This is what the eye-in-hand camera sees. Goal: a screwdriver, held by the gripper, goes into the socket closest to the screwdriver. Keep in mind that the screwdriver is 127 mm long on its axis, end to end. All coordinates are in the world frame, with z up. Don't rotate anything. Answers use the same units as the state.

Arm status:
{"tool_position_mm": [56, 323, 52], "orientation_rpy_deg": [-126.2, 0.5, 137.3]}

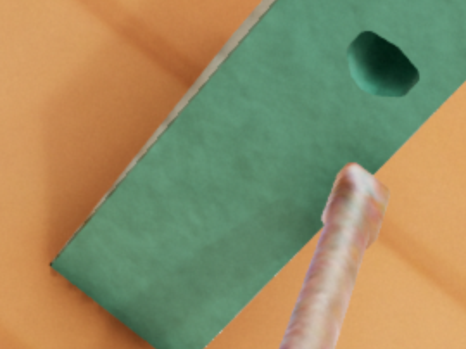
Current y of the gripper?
323 mm
